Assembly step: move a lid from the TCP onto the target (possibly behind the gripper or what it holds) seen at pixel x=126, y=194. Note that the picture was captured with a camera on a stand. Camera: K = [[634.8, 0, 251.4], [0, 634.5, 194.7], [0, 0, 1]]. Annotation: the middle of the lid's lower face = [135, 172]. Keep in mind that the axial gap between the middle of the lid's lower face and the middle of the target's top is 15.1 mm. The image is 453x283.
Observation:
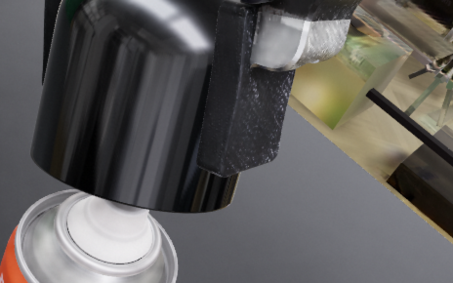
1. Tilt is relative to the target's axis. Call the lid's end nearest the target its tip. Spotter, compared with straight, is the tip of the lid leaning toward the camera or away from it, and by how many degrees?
Toward the camera, 22°

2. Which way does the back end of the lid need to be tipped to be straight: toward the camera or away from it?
The back end needs to be tipped toward the camera.

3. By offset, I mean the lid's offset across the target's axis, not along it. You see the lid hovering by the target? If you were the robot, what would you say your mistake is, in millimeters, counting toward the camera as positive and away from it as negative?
+7.4 mm

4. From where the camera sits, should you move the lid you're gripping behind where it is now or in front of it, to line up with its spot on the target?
Behind

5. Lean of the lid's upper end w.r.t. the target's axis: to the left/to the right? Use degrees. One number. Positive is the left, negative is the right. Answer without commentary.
11

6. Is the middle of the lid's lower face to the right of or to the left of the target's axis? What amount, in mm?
left, 0.5 mm
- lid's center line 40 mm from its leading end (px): [173, 18]
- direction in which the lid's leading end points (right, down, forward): [-0.28, 0.92, 0.28]
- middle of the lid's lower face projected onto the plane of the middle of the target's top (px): [117, 210]
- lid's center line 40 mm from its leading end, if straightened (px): [194, 46]
